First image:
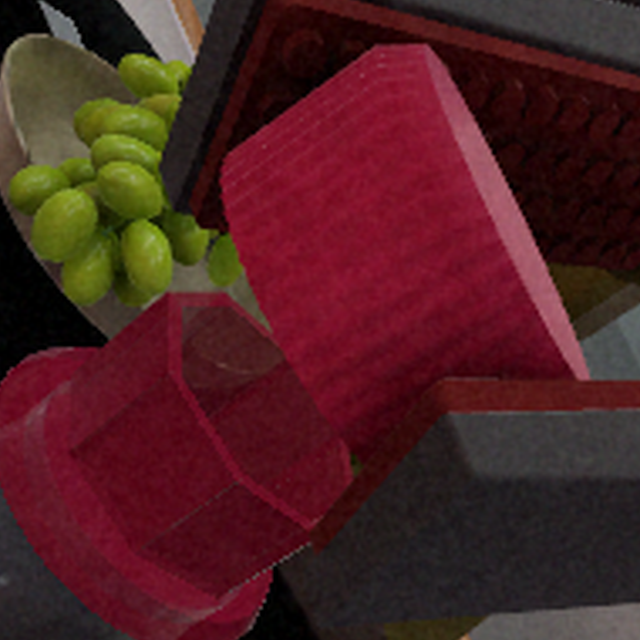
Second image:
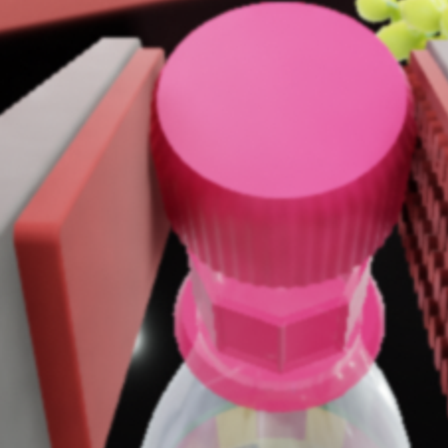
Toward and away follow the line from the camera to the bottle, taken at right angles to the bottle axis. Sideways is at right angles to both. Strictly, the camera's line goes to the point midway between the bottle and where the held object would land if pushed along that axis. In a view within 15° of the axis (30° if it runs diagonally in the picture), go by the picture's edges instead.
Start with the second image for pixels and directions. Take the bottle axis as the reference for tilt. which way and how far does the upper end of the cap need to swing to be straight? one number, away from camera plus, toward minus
+6°
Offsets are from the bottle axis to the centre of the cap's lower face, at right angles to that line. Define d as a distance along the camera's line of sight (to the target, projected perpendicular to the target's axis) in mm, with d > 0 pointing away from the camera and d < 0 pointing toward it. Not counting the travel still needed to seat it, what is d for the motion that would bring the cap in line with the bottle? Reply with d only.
-2.4
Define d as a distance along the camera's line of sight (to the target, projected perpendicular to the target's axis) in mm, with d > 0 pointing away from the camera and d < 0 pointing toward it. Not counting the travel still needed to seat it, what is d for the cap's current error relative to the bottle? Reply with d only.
2.4
